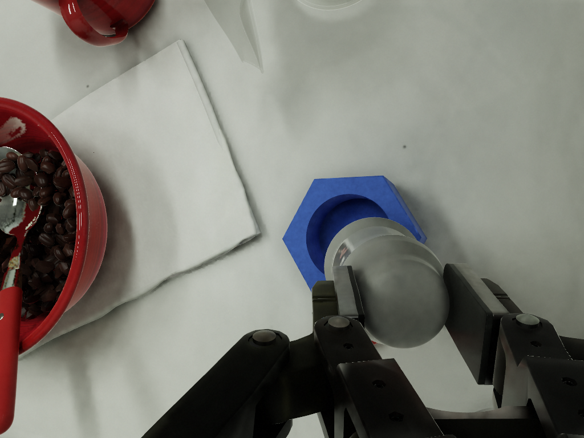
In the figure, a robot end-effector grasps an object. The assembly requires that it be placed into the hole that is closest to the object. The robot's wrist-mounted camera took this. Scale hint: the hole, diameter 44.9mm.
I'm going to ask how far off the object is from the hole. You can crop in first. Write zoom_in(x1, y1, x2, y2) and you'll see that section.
zoom_in(230, 108, 560, 438)
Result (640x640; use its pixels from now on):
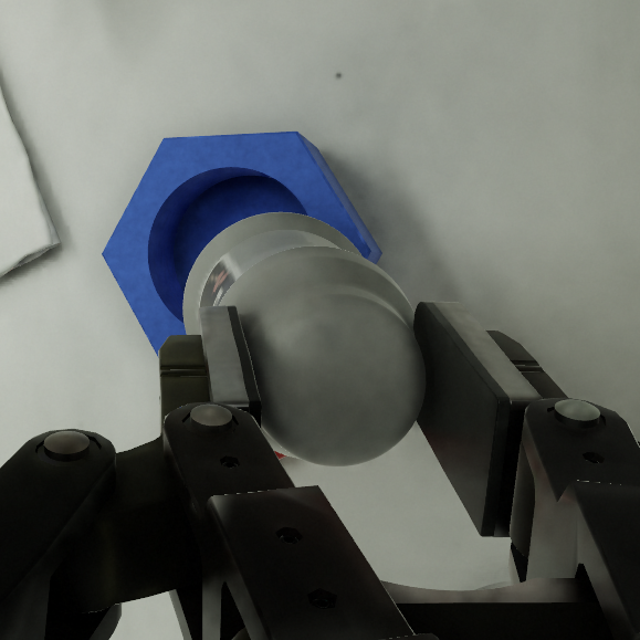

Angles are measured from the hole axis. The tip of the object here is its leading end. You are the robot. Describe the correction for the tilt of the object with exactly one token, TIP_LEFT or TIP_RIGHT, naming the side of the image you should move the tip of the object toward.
TIP_RIGHT

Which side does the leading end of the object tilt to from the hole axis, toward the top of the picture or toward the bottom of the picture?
Up

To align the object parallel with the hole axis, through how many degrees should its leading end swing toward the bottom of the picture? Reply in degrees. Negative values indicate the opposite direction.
8

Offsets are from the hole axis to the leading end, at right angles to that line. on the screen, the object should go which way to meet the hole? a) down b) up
b
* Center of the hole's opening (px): (229,252)
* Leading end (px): (278,307)
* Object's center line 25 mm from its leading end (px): (295,328)
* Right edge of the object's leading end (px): (374,303)
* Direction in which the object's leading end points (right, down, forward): [0.02, -0.08, 1.00]
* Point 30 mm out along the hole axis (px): (200,250)

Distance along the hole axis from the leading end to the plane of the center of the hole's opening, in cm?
Hard to tell from nearly end-on: probably 0.40 to 3.10 cm. A side view would help.
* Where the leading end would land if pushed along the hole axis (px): (295,303)
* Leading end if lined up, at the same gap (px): (206,251)
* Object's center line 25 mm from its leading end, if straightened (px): (257,311)
